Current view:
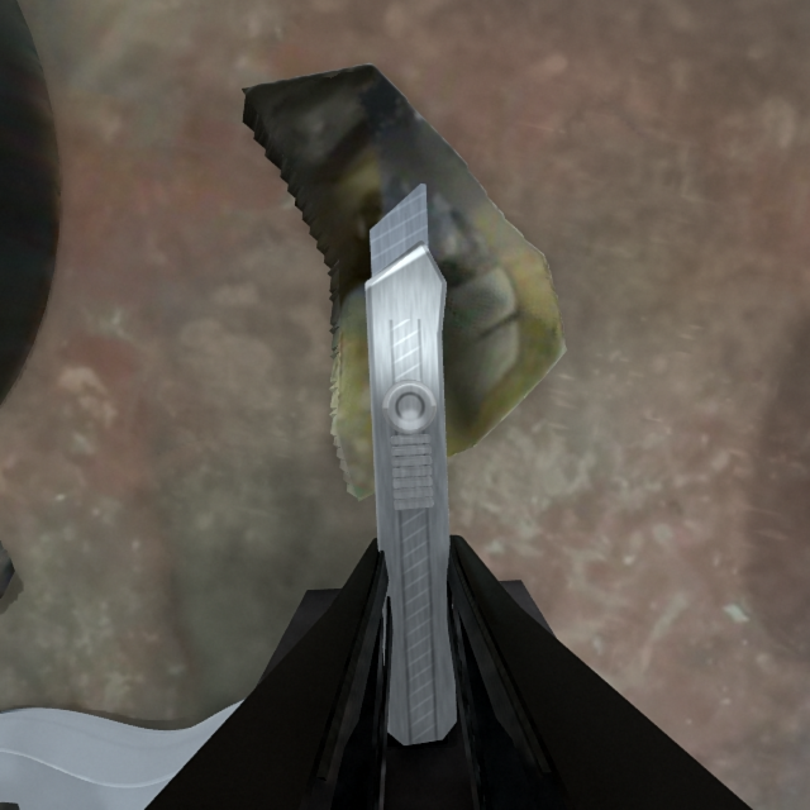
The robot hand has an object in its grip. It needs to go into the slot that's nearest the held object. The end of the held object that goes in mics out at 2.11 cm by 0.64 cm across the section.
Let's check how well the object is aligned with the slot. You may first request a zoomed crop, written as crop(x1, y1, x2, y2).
crop(300, 500, 610, 810)
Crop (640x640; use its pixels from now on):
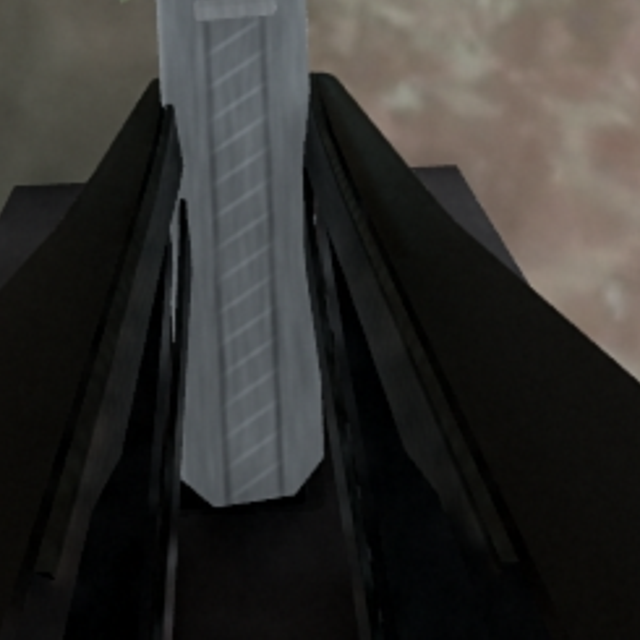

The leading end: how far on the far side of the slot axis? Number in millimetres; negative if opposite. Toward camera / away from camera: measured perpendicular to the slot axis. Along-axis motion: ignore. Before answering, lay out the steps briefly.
Leading end at [251, 481], slot at [232, 477]
Gap along the axis ≈ 0.6 mm
Pushed straight in, it lands at [252, 484]
Its miss has a component of 9.1 px toward the camera
Scale that way ≈ 7.87 px/mm
Offset = 9.1 / 7.87 = 1.2 mm
So: -1.2

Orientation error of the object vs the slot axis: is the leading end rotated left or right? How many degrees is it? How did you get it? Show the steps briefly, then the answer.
Leading end at [251, 481]
50 mm back along its center line: [239, 151]
If it were straight, that would be at [232, 149]
The difference has a component of 6.4 px right
At about 6.9 px/mm, that's 6.4 / 6.9 = 0.9 mm
Its rear end leans asin(0.9 / 50) = 1° that way, so its leading end points left
So: 1° left

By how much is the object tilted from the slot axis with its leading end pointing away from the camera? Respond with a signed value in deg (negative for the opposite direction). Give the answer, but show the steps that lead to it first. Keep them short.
If it were straight, the object would be seen about 40° from end-on
It's seen about 39° from end-on
Its rear end leans 40 - 39 = 1° toward the camera, so its leading end points away from the camera
So: +1

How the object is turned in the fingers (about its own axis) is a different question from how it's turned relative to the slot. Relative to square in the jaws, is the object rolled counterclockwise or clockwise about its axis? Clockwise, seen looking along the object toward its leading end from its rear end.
Counterclockwise

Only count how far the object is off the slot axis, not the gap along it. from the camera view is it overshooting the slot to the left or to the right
to the right

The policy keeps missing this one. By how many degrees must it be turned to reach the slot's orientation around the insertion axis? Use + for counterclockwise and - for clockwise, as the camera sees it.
-6°

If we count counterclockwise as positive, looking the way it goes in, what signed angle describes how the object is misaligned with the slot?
6°

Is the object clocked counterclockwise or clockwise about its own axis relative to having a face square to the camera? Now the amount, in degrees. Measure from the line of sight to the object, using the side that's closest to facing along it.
6° counterclockwise
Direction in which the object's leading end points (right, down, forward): [0.04, 1.00, 0.04]
